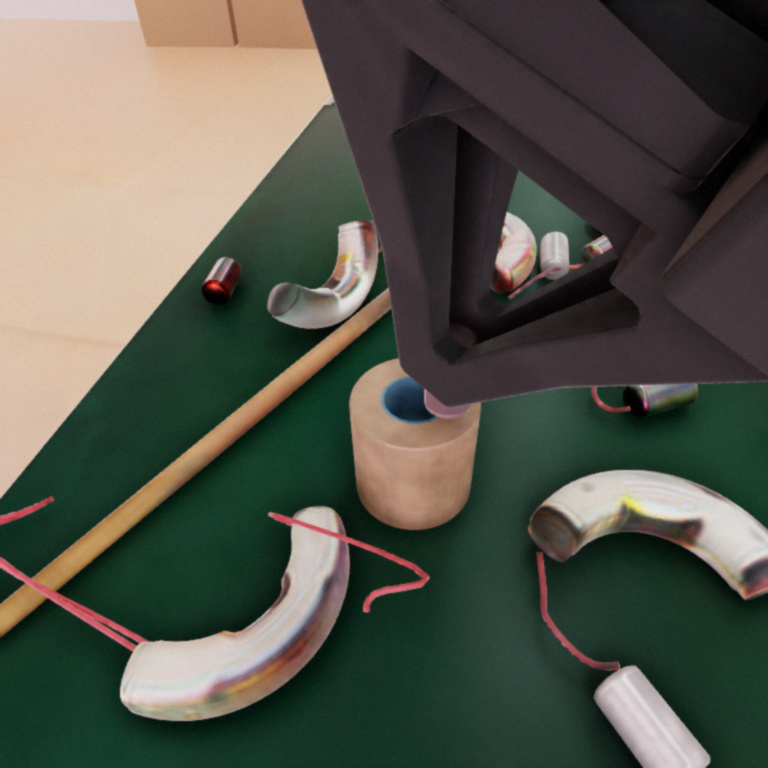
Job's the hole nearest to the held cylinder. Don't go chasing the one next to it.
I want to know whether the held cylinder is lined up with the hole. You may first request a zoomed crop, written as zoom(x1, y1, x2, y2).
zoom(320, 330, 540, 550)
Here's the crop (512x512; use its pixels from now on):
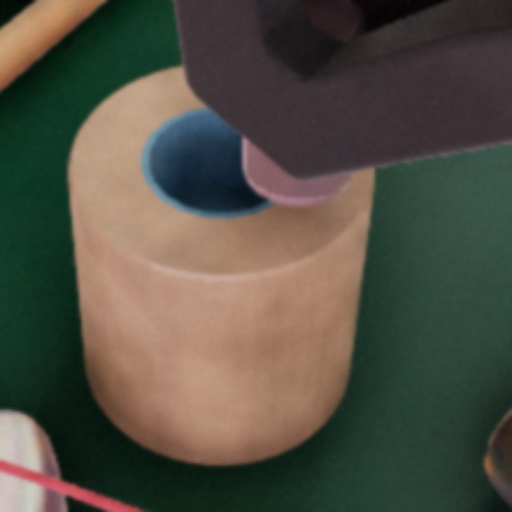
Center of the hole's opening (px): [220, 160]
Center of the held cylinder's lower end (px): [298, 171]
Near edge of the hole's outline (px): [216, 213]
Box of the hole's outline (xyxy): [148, 111, 292, 212]
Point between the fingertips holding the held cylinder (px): [286, 87]
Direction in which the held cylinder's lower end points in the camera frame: [0.04, 0.74, 0.67]
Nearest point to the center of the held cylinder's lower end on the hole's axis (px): [221, 128]
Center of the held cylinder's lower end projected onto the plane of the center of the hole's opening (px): [295, 203]
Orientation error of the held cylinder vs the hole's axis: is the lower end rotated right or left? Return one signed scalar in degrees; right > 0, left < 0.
1
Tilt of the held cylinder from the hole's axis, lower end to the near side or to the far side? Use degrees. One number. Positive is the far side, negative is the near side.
-1
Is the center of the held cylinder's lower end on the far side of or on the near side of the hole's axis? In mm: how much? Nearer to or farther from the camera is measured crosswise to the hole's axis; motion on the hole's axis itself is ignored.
5.6 mm to the near side
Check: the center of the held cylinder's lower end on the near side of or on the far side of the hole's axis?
Near side
